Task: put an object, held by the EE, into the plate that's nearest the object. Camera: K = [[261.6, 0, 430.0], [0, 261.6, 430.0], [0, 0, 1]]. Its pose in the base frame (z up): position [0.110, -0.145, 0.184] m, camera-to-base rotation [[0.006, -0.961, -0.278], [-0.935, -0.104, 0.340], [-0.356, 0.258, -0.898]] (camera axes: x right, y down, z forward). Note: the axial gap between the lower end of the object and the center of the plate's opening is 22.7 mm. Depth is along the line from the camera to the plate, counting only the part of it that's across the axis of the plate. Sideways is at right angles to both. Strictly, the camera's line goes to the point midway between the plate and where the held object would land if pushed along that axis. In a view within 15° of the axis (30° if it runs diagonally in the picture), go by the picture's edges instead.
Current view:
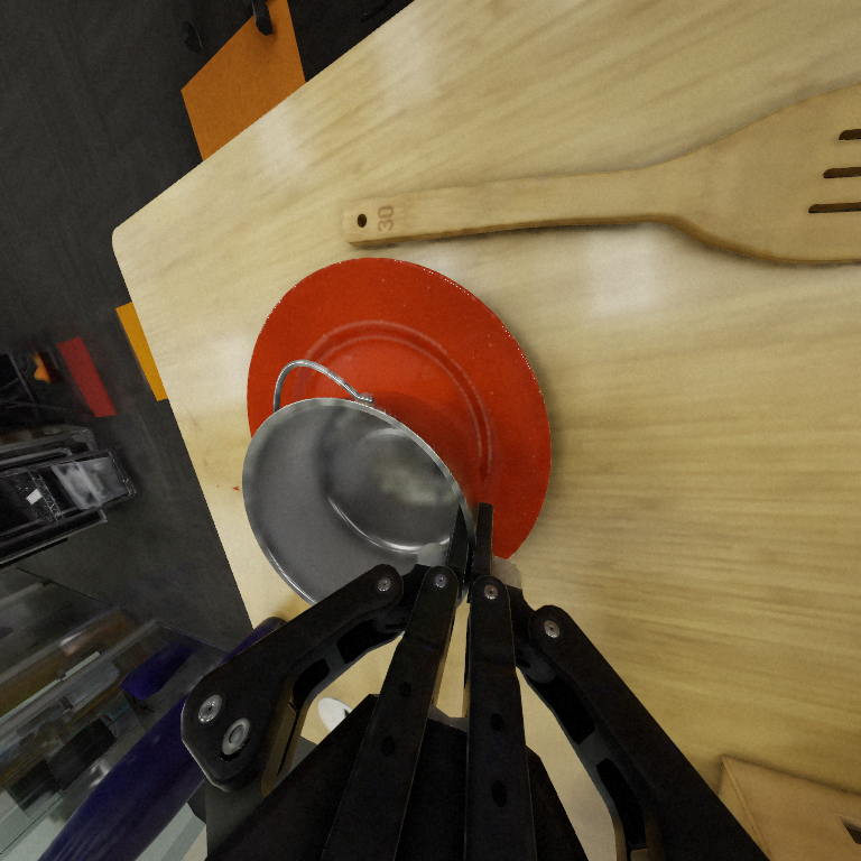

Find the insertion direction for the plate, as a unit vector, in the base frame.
[0.00, 0.00, -1.00]
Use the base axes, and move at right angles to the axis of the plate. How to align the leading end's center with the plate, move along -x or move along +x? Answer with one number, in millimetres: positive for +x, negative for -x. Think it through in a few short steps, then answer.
Move down in the image ≈ -27.3 mm, along [-0.79, -0.61, 0.00]
Move farther from the camera ≈ 24.2 mm, along [-0.61, 0.79, 0.00]
x: -27.3 × -0.79 + 24.2 × -0.61 = 6.8 mm
So: 6.8
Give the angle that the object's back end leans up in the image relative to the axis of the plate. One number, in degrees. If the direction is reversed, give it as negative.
-2
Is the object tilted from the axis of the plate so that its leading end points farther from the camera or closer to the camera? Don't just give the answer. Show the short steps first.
If it were straight, the object would be seen about 38° from end-on
It's seen about 36° from end-on
Its back end leans 38 - 36 = 2° closer to the camera, so its leading end points farther from the camera
So: farther
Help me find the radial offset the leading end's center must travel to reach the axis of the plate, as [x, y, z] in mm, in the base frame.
[6.7, 35.9, 0.0]
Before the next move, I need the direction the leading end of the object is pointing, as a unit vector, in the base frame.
[0.00, 0.06, -1.00]
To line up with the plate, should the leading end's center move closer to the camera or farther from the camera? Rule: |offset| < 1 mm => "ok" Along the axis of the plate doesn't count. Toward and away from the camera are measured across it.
farther
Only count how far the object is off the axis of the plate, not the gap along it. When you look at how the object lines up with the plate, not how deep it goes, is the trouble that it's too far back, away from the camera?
No
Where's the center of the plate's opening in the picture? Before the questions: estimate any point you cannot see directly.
(367, 449)
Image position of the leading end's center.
(394, 477)
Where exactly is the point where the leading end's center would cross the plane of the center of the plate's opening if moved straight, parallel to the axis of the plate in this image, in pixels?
(409, 464)
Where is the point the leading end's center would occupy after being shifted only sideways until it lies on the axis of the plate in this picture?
(348, 459)
